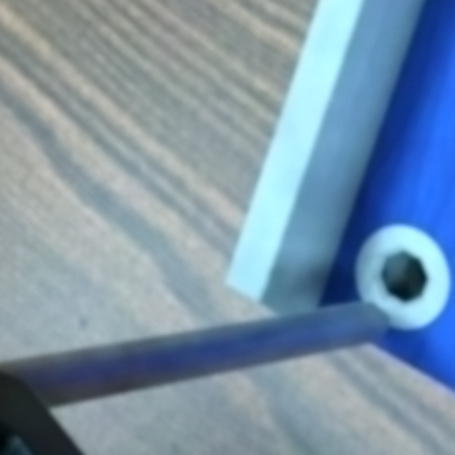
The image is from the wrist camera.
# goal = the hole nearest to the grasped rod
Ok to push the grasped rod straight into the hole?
No. Shift the grasped rod 6.9 mm up in the image and 4.4 mm closer to the camera. Then slide it straight in.
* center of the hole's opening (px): (401, 277)
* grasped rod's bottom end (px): (382, 319)
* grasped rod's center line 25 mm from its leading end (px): (307, 333)
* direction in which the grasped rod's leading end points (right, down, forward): [0.71, 0.05, 0.70]
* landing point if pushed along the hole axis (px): (386, 318)
